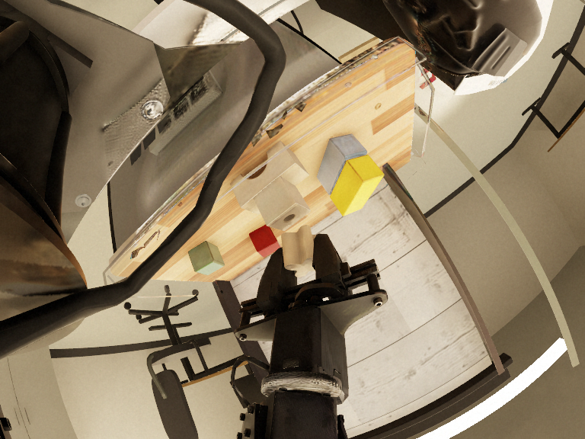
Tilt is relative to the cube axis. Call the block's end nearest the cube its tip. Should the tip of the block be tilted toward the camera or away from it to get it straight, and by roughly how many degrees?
Toward the camera, 17°
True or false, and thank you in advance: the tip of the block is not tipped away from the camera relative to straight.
False
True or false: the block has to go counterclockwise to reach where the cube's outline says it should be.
True.
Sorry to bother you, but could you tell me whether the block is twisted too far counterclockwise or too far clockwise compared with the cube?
Clockwise
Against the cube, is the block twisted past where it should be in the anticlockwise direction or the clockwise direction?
clockwise
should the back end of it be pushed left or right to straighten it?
right
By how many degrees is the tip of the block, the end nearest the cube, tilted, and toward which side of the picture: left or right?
17° to the right
